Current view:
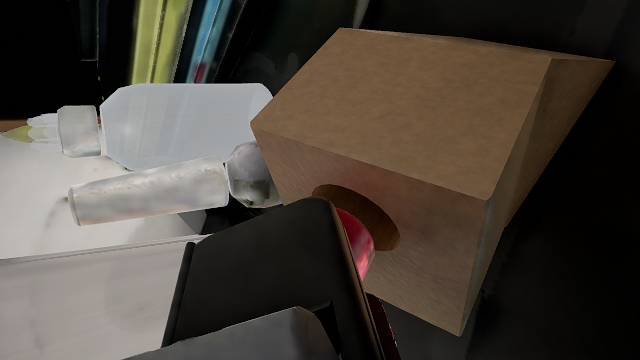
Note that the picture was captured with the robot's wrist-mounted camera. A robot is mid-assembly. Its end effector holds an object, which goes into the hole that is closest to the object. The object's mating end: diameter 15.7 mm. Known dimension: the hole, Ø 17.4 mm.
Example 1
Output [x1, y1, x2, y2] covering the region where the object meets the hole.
[270, 140, 450, 320]
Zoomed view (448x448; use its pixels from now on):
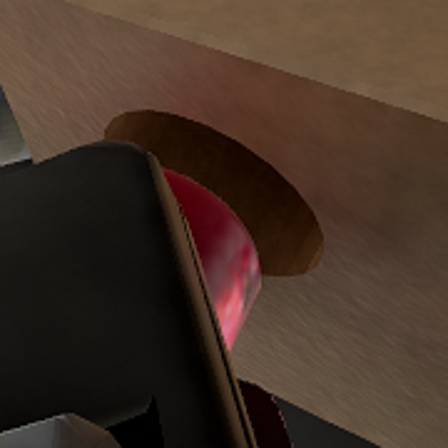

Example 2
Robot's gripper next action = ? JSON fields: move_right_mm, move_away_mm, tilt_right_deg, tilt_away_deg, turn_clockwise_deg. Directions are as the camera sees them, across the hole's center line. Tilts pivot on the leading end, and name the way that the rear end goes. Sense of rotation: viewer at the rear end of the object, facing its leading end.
{"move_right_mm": 0.4, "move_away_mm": -0.3, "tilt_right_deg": 3, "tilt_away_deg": 9, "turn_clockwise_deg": 0}
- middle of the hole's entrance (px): [208, 197]
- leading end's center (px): [182, 227]
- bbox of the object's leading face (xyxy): [99, 152, 270, 297]
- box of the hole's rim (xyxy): [103, 109, 324, 277]
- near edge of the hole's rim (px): [243, 144]
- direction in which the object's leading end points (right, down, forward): [0.53, -0.60, 0.60]
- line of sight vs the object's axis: 57 degrees
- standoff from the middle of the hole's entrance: 2.9 mm
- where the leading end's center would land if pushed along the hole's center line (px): [202, 195]
